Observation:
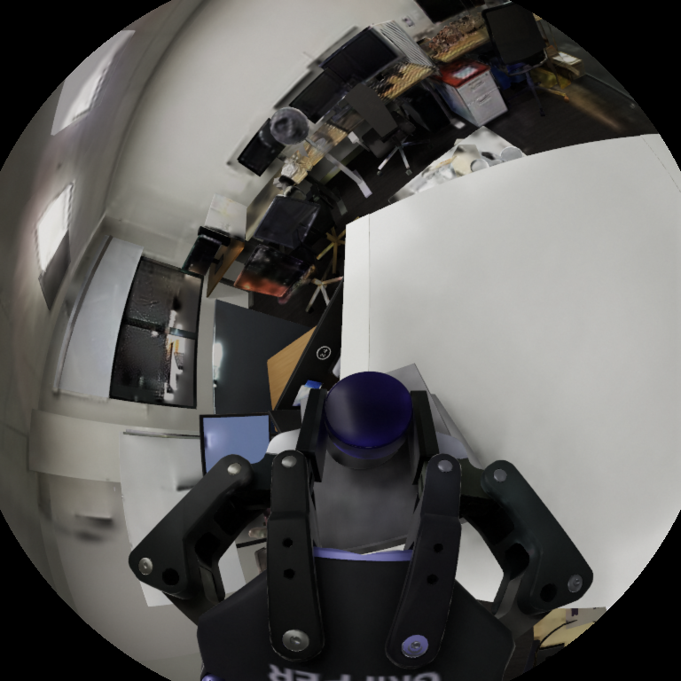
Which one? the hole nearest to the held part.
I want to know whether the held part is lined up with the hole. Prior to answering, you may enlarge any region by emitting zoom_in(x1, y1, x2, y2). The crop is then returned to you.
zoom_in(290, 320, 480, 510)
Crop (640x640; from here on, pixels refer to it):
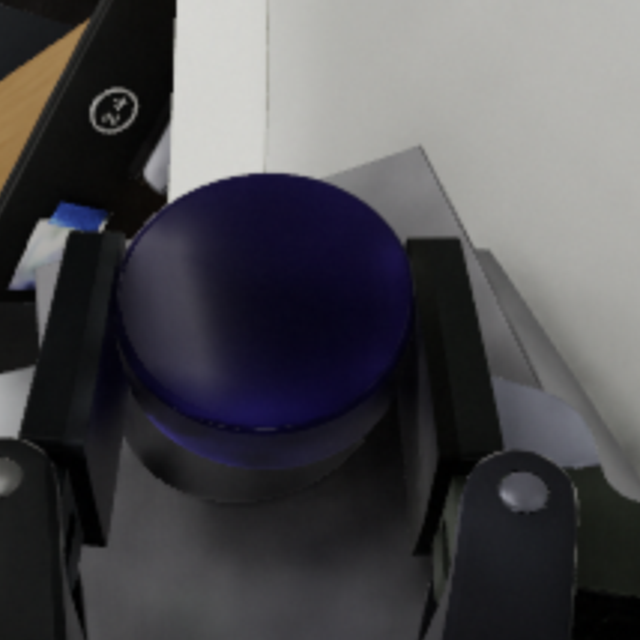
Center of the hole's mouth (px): (249, 375)
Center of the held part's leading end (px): (264, 340)
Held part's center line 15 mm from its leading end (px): (265, 290)
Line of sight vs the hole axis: 31 deg
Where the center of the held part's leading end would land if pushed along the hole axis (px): (275, 369)
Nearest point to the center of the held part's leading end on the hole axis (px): (236, 346)

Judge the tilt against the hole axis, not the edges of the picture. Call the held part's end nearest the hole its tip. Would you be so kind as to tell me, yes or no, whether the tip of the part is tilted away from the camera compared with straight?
Yes

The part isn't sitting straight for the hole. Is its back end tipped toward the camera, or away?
Toward

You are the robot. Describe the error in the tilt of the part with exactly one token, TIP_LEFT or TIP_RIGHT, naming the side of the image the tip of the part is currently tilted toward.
TIP_LEFT

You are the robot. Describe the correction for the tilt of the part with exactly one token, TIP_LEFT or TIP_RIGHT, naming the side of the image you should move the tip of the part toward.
TIP_RIGHT
